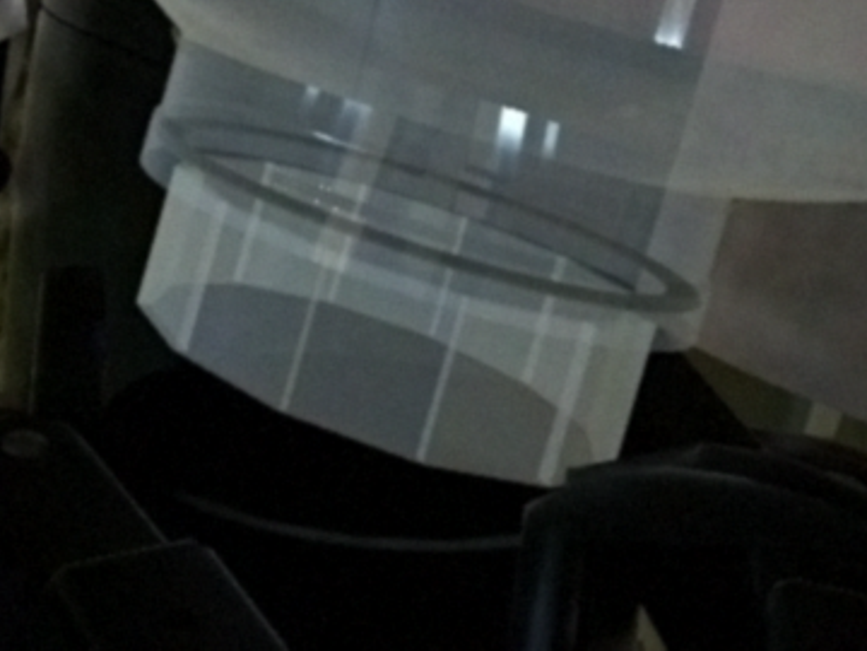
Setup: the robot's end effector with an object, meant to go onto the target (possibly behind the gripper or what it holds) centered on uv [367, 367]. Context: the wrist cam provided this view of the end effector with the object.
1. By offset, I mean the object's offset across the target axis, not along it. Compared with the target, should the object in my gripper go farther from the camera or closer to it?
It should go closer to the camera.
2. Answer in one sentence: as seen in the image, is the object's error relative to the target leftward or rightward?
Its error is rightward.
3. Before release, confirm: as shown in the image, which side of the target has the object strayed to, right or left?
Right
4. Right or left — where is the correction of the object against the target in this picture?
Left
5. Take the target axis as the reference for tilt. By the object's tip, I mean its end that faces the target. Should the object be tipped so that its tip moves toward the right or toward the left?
Its tip should move toward the right.
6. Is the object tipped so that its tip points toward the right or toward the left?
Its tip points toward the left.
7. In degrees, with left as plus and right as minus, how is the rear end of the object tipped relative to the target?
-14°
